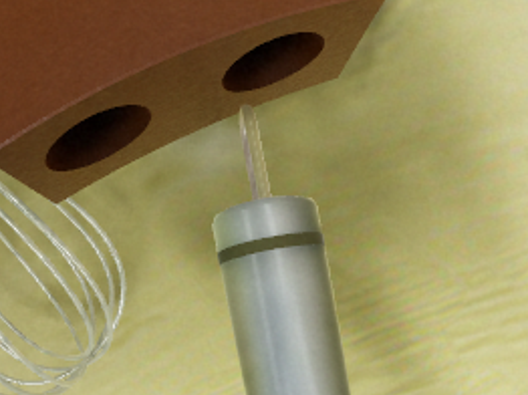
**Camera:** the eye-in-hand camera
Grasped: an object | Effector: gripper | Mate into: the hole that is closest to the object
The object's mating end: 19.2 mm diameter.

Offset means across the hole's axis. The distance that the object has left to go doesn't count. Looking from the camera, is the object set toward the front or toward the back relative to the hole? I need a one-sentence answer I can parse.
It is set toward the back.
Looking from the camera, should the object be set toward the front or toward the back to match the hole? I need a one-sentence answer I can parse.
It should be set toward the front.
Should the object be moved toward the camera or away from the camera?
toward the camera
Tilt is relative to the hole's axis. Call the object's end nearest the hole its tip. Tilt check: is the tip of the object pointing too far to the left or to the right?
right
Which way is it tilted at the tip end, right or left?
right
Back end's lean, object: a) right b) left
b
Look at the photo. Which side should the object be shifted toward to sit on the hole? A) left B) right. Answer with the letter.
B
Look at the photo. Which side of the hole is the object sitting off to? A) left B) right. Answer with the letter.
A
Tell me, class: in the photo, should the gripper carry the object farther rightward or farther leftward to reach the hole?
It should carry it farther rightward.
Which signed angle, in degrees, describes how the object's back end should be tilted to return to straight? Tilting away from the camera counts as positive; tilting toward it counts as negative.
+5°
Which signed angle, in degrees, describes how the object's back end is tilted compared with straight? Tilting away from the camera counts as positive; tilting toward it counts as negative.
-5°
